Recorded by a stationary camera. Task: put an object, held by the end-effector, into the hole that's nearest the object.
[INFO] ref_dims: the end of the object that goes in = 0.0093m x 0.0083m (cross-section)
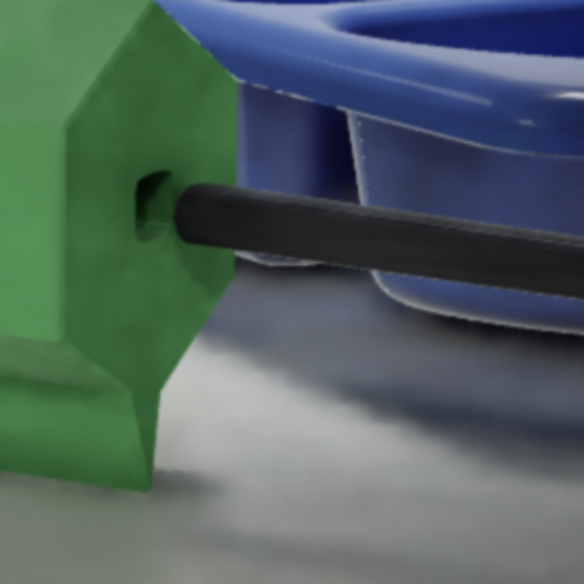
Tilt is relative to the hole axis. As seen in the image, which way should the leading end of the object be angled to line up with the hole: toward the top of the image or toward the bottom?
bottom
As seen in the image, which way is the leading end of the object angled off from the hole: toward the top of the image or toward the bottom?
top
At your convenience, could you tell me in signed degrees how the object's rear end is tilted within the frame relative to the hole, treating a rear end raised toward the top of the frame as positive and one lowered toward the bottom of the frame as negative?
-2°
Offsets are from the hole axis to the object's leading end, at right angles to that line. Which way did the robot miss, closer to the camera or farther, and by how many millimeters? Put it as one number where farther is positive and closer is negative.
+4.9 mm
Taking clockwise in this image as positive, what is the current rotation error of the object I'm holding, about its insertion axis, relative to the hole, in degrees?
+6°
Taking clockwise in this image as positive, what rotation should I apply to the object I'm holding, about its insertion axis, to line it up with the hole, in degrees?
-6°
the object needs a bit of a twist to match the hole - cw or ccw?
ccw
